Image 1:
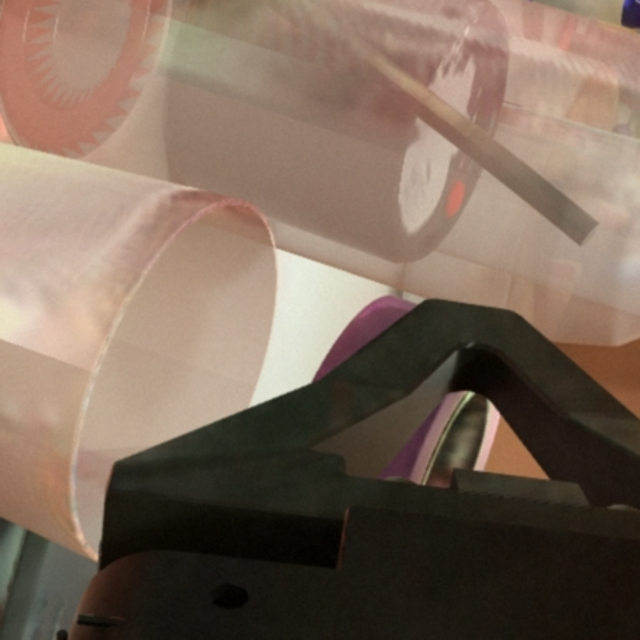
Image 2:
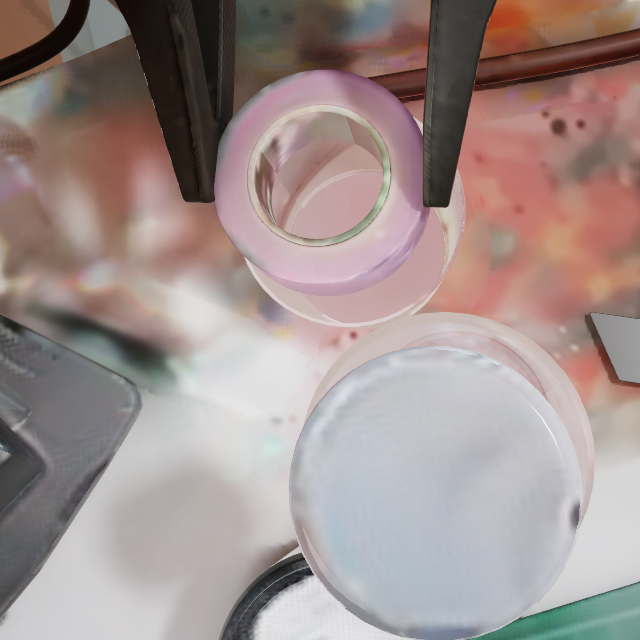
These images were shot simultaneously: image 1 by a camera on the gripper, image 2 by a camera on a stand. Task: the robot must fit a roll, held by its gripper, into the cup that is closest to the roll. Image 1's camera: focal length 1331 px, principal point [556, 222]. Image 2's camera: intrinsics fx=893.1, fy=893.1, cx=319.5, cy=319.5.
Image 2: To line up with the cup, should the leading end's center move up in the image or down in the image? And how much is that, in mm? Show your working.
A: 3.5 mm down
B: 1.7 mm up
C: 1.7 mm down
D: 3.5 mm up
Leading end at [330, 197], cup at [348, 212]
Gap along the axis ≈ 24.0 mm
Pushed straight in, it lands at [342, 219]
Its miss has a component of 7.2 px down in the image
Scale that way ≈ 4.14 px/mm
Offset = 7.2 / 4.14 = 1.7 mm
Final answer: B

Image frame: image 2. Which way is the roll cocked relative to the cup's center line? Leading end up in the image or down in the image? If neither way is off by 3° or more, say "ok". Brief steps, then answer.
Leading end at [330, 197]
10 mm back along its center line: [323, 184]
If it were straight, that would be at [324, 186]
The difference has a component of 1.7 px up in the image
At about 4.9 px/mm, that's 1.7 / 4.9 = 0.3 mm
Its back end leans asin(0.3 / 10) = 2° that way, so its leading end points down in the image
Final answer: ok

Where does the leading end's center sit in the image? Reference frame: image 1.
[341, 435]

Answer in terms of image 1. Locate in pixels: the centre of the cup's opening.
[186, 381]

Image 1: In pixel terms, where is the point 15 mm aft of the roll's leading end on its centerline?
[436, 472]

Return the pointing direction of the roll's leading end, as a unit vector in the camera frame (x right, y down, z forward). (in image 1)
[-0.93, -0.31, 0.21]

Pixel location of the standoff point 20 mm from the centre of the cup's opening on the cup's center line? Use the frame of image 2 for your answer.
[339, 193]

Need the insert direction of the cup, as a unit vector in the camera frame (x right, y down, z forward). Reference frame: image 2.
[0.13, 0.09, 0.99]

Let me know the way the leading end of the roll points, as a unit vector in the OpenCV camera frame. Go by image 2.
[0.15, 0.12, 0.98]

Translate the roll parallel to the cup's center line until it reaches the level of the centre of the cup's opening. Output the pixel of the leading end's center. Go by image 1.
[192, 383]

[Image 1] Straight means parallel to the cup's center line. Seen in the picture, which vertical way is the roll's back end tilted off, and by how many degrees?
Down, 2°

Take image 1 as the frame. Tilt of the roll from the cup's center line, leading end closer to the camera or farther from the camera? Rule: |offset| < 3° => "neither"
neither
